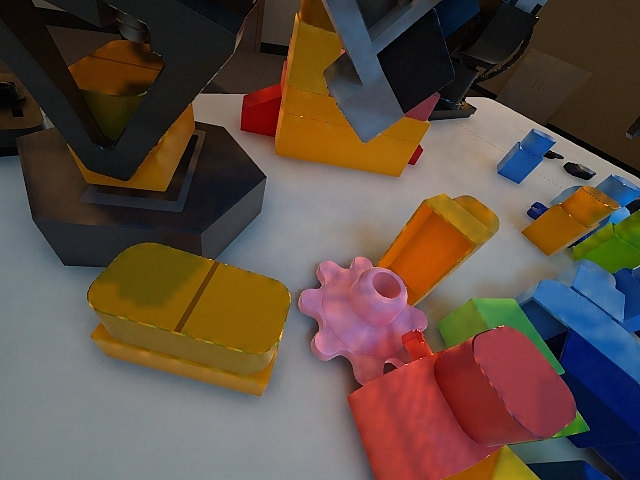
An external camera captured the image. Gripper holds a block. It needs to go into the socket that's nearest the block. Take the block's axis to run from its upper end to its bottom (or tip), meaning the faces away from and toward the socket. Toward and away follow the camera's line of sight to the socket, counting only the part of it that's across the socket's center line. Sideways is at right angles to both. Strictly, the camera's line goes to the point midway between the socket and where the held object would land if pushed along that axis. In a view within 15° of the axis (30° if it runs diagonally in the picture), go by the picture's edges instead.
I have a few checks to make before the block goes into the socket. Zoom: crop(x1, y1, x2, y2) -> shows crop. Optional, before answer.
crop(0, 20, 230, 250)
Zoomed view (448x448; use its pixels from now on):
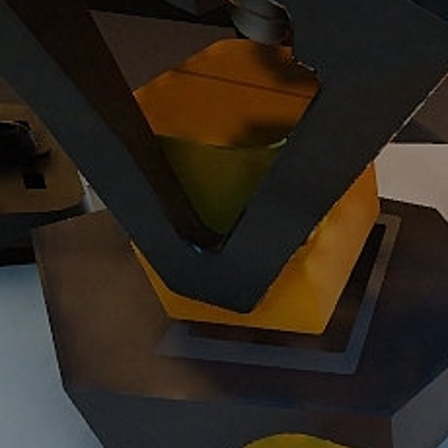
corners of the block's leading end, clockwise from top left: (269, 190), (381, 209), (322, 335), (166, 318)
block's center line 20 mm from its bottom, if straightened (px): (278, 179)
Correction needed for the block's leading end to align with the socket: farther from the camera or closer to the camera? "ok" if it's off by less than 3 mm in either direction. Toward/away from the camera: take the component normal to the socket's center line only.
ok
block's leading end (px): (292, 254)
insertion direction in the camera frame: [-0.28, 0.66, 0.70]
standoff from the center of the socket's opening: 4 mm
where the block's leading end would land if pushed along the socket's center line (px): (295, 267)
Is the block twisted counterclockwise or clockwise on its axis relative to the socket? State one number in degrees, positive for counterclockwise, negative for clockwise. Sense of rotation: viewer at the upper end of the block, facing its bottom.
-3
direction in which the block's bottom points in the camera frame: [-0.23, 0.65, 0.72]
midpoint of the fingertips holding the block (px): (273, 223)
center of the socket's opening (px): (304, 270)
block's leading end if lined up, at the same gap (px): (302, 256)
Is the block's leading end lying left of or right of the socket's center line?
left
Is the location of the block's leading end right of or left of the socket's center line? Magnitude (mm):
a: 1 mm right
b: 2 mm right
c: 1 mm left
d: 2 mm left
d
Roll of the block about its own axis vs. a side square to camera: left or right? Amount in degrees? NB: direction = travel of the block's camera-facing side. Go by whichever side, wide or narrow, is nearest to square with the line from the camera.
24° left
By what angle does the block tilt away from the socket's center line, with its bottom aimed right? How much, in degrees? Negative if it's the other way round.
3
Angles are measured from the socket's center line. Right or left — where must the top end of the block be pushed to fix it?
It must be pushed to the right.
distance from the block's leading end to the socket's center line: 2 mm
